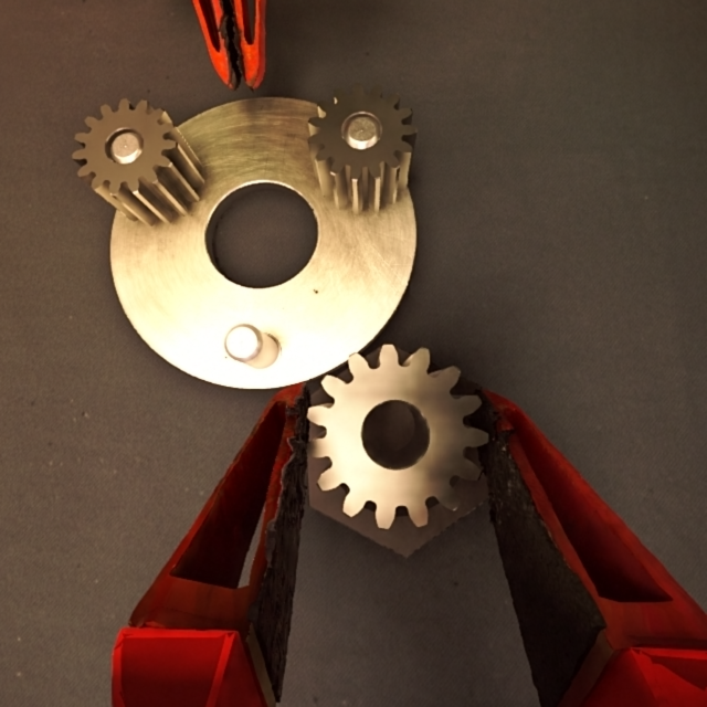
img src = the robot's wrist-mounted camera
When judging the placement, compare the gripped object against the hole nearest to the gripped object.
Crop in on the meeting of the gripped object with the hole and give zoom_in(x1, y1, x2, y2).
zoom_in(210, 310, 500, 600)
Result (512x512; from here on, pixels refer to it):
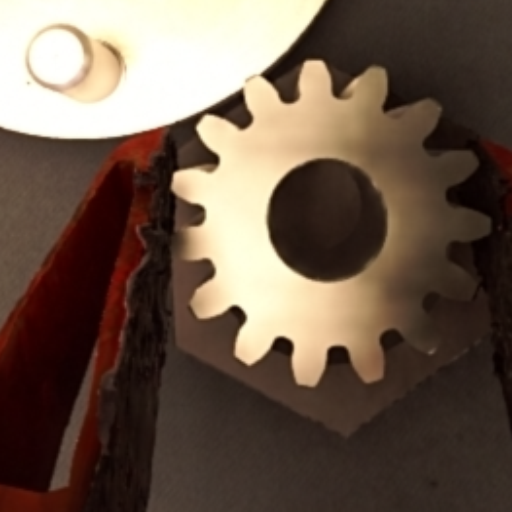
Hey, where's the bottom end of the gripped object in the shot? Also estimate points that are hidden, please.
(315, 203)
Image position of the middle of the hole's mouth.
(328, 238)
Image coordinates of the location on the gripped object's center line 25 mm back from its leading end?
(326, 219)
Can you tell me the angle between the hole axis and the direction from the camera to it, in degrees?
6.5 deg
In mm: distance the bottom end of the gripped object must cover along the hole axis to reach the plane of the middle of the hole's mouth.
Can't tell exactly from nearly end-on: roughly 3 to 17 mm. A look from the side would settle it.
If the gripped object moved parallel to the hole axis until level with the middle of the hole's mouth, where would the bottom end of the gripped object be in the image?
(311, 200)
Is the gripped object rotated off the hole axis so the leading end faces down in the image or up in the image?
up
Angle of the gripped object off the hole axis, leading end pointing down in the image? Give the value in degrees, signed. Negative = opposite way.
-2.7
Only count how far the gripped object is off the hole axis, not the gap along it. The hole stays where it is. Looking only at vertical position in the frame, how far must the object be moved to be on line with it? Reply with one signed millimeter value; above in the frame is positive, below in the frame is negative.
-7 mm
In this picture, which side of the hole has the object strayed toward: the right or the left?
It has strayed toward the left.
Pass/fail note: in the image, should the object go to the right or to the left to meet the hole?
To the right
